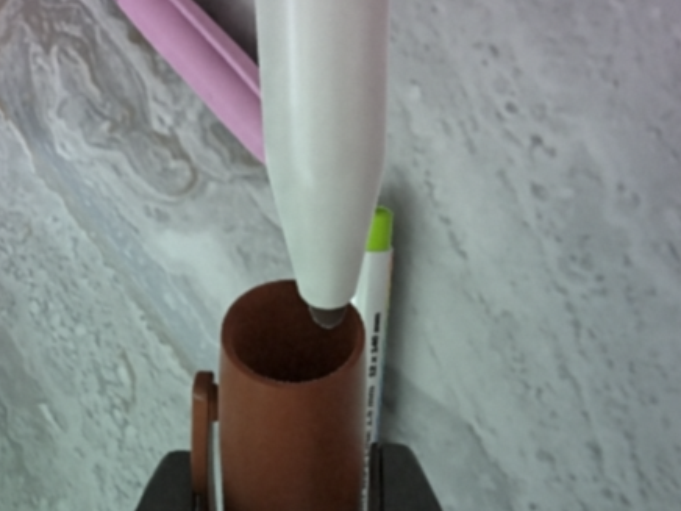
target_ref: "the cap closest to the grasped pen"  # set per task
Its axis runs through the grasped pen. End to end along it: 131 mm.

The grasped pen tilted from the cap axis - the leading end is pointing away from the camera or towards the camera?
towards

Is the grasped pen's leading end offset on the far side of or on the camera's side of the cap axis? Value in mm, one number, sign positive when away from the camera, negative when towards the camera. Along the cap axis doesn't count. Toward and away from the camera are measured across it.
-3.9

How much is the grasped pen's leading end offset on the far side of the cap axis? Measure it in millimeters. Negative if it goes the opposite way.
-3.9

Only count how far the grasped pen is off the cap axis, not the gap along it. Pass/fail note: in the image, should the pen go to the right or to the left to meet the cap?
To the left

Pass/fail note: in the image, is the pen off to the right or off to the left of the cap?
Off to the right

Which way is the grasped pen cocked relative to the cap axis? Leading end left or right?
right

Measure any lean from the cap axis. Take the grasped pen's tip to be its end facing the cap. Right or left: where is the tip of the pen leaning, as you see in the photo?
right
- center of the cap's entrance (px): (293, 330)
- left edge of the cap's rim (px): (228, 328)
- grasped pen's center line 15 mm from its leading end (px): (324, 122)
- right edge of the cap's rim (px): (357, 332)
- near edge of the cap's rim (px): (291, 381)
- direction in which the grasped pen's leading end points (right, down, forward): [0.05, 0.94, 0.34]
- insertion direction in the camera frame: [0.02, 0.83, 0.56]
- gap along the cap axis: 4.9 mm
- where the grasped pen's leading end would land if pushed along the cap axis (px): (326, 373)
